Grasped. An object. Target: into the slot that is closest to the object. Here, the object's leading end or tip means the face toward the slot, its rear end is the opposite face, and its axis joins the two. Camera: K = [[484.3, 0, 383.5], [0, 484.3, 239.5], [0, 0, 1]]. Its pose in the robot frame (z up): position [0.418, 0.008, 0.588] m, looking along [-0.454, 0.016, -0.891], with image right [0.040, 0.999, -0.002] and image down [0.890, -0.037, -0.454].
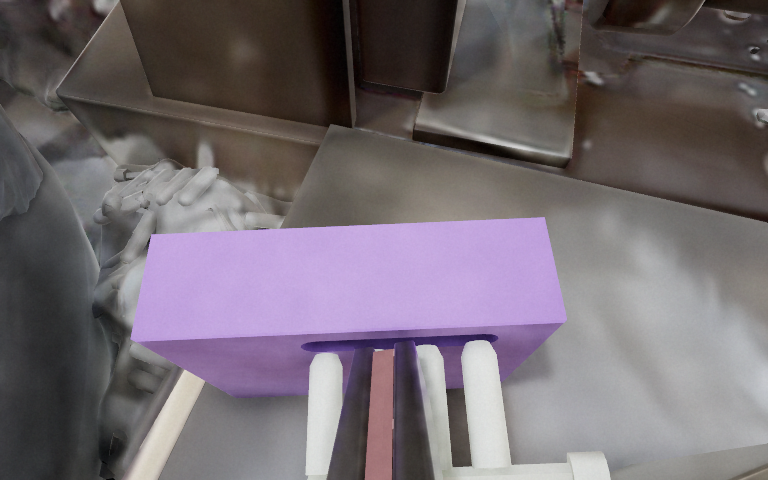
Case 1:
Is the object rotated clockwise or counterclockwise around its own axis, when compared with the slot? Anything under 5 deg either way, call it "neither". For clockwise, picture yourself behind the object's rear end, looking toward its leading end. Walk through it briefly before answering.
Across its leading end, its midline runs from (313, 356) to (492, 342)
Matched to the slot, that would run from (309, 352) to (490, 346)
So it's rolled about 11° counterclockwise
So: counterclockwise
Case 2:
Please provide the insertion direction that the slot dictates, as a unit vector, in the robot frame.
[-1.00, 0.00, 0.00]
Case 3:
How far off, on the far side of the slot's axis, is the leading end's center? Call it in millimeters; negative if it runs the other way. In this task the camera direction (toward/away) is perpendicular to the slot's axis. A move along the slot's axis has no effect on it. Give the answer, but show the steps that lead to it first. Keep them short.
Leading end at (399, 349), slot at (399, 343)
Gap along the axis ≈ 0.7 mm
Pushed straight in, it lands at (399, 347)
Its miss has a component of 3.8 px farther from the camera
Scale that way ≈ 1.03 px/mm
Offset = 3.8 / 1.03 = 3.7 mm
So: 3.7
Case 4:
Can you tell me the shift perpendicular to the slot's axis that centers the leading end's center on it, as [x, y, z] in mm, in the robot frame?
[0.0, -0.1, 3.7]
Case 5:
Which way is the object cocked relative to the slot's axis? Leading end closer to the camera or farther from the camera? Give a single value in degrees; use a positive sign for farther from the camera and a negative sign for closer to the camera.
0
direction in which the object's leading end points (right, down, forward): [-0.03, -0.89, 0.45]
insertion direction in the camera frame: [-0.04, -0.89, 0.45]
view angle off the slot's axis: 75 deg
